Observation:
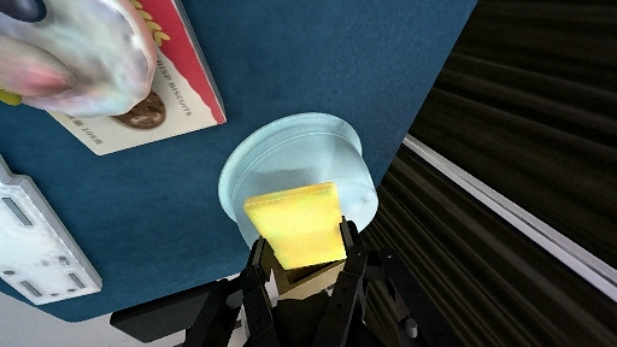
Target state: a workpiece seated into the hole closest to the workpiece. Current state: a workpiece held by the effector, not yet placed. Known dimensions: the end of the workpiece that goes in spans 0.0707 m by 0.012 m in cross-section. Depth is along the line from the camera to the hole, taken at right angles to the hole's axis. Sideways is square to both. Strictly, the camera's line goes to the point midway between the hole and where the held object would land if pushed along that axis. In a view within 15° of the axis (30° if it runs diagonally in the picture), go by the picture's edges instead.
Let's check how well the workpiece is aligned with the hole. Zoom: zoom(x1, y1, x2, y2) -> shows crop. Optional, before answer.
zoom(260, 150, 410, 300)
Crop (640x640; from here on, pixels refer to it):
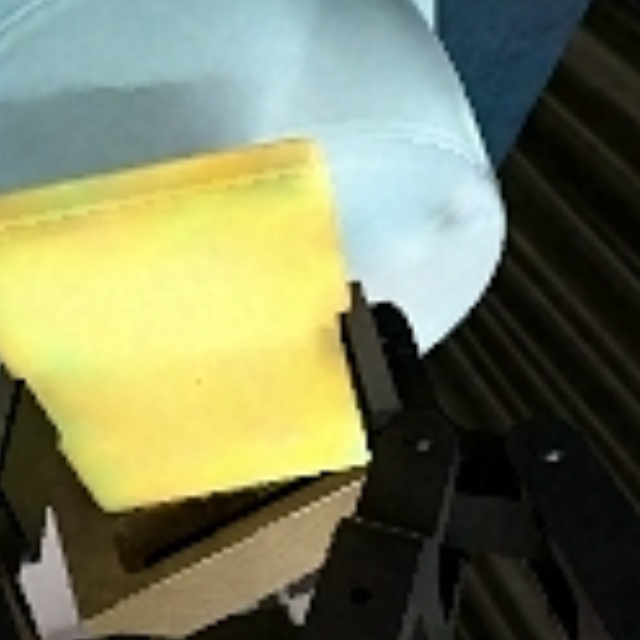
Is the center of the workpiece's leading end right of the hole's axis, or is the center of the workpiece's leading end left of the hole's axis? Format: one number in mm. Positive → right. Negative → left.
-0.9
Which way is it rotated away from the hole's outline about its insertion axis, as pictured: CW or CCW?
CW
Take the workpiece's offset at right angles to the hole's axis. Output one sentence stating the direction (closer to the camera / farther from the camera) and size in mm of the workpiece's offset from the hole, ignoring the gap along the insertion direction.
The workpiece is 3.9 mm farther from the camera.
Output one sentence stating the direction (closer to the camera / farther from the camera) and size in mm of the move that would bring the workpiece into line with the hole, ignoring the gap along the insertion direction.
Move it 3.9 mm closer to the camera.
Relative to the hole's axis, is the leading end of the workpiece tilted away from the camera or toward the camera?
toward
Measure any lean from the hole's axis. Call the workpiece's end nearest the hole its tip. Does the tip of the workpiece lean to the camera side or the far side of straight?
It leans to the camera side, by 7°.
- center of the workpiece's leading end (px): (236, 469)
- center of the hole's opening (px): (247, 485)
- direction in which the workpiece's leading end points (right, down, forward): [0.21, 0.75, 0.62]
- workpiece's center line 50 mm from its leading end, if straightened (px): (196, 388)
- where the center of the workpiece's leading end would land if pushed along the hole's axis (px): (237, 473)
